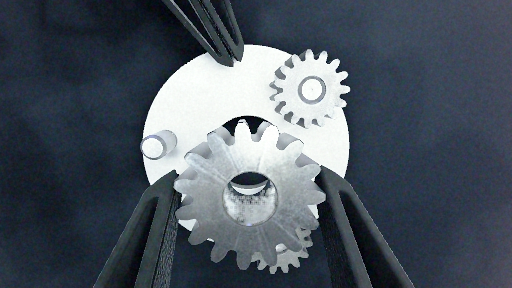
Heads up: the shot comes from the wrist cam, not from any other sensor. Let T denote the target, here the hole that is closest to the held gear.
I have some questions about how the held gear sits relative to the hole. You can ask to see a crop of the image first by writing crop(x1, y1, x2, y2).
crop(130, 30, 380, 280)
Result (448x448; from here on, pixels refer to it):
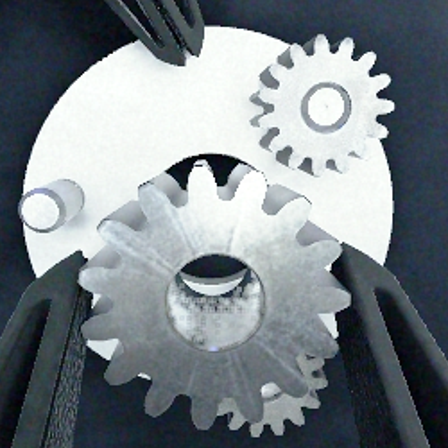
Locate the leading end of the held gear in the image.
(212, 260)
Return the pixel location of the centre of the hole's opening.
(211, 221)
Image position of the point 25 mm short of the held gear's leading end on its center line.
(215, 299)
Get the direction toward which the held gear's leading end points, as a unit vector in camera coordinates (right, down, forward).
[-0.04, -0.12, 0.99]
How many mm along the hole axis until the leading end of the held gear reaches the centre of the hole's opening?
Can't tell exactly from nearly end-on: roughly 58 to 76 mm. A look from the side would settle it.
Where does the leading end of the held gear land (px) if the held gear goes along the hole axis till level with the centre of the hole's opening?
(208, 201)
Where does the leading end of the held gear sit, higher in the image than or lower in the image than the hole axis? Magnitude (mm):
Higher, 7.5 mm
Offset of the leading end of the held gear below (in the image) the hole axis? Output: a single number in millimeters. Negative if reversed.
-7.5
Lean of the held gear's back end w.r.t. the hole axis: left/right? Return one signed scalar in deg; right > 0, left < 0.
0
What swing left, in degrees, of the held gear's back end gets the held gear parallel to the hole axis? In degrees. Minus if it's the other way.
0
